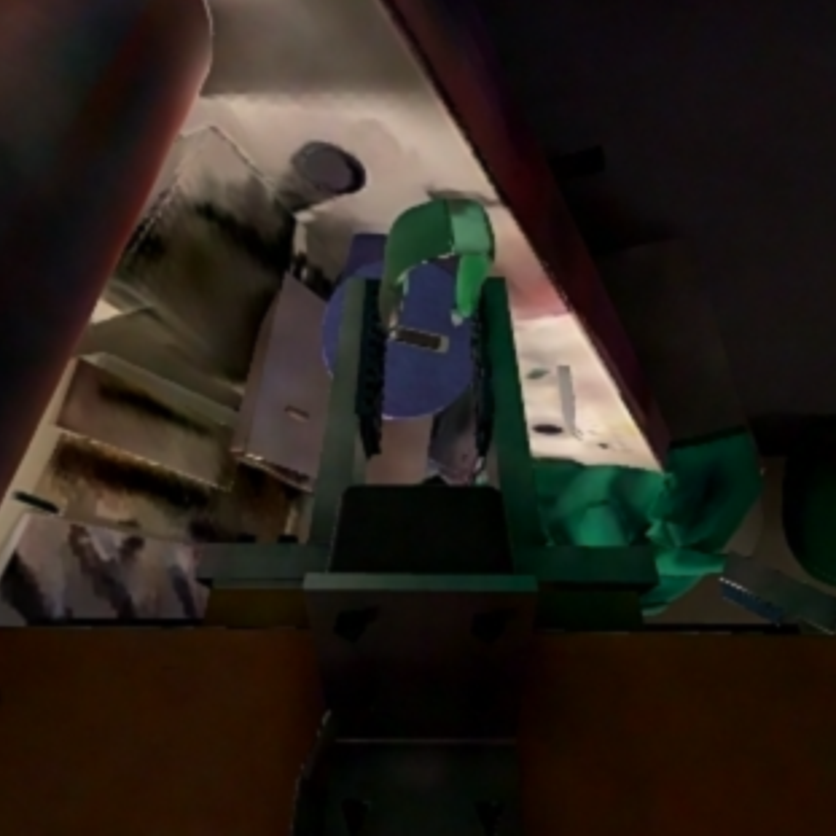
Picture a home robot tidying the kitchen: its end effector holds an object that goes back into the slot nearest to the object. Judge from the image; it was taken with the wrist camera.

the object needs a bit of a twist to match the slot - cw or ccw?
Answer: cw
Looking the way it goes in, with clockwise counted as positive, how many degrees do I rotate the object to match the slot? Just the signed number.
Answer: +21
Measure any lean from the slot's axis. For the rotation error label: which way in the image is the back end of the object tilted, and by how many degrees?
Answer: Left, 6°
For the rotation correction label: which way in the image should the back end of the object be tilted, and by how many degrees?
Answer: Right, 6°
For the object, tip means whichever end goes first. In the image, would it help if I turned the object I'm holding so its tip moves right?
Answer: No
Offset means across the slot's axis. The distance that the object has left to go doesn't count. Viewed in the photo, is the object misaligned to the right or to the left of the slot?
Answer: Right
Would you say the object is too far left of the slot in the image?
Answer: No
